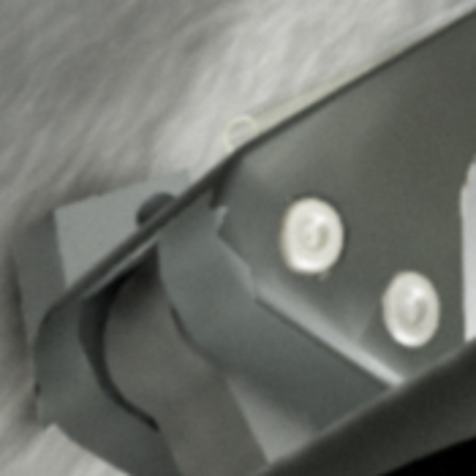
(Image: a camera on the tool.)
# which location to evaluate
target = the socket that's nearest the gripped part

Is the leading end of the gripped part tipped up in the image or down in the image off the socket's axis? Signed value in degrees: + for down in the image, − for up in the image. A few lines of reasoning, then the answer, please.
Leading end at (240, 135)
30 mm back along its center line: (293, 110)
If it were straight, that would be at (294, 89)
The difference has a component of 18.5 px down in the image
At about 3.81 px/mm, that's 18.5 / 3.81 = 4.9 mm
Its rear end leans asin(4.9 / 30) = 9° that way, so its leading end points up in the image
Final answer: -9

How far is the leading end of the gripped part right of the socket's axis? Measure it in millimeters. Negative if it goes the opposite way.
+2.7

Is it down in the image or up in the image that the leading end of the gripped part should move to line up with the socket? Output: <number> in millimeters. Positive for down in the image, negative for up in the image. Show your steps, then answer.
Leading end at (240, 135), socket at (159, 215)
Gap along the axis ≈ 35.2 mm
Pushed straight in, it lands at (183, 184)
Its miss has a component of 37.4 px up in the image
Scale that way ≈ 3.88 px/mm
Offset = 37.4 / 3.88 = 9.6 mm
Final answer: +9.6
